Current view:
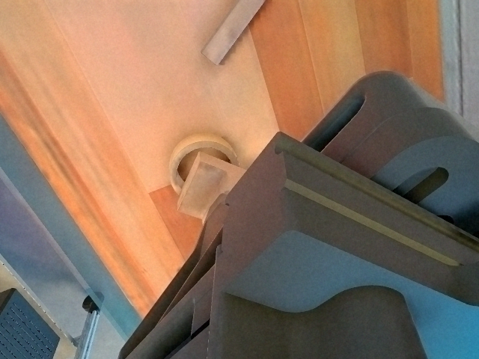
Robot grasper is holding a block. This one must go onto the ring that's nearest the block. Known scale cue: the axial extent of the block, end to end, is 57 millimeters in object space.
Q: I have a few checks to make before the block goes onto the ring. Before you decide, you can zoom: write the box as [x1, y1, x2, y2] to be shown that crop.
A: [150, 100, 290, 240]
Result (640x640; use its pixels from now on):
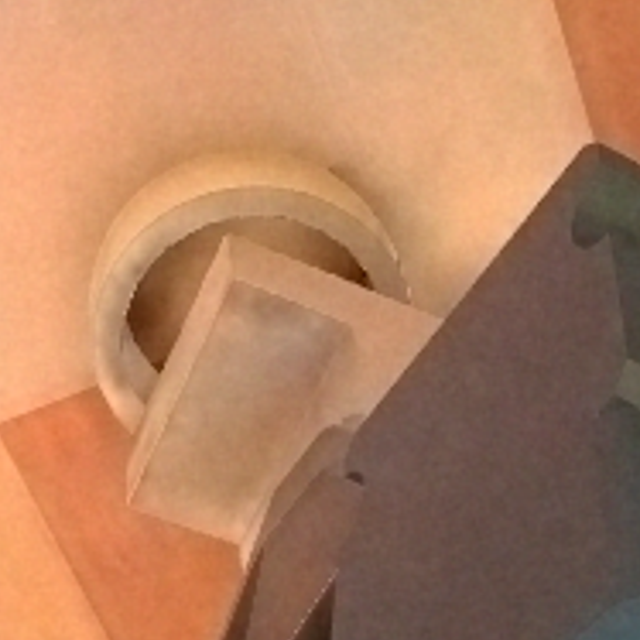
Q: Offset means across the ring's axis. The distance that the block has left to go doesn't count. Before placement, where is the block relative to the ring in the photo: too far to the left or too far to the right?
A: It's too far to the right.
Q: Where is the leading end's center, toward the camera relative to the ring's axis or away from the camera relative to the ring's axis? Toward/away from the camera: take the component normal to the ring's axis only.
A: Away
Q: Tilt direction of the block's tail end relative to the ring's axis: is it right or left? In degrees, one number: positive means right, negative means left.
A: -1
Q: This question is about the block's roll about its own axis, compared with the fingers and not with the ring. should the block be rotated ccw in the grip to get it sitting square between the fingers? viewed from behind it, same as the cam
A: no
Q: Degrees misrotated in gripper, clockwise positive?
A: -3°
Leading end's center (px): [288, 384]
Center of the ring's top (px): [255, 340]
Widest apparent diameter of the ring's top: 325 px
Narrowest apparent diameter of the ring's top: 294 px
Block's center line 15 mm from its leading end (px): [299, 441]
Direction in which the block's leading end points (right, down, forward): [-0.15, -0.40, 0.90]
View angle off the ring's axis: 24°
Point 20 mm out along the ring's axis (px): [269, 409]
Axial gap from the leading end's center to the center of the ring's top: 12.2 mm
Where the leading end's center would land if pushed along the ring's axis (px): [278, 343]
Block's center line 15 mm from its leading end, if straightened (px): [302, 441]
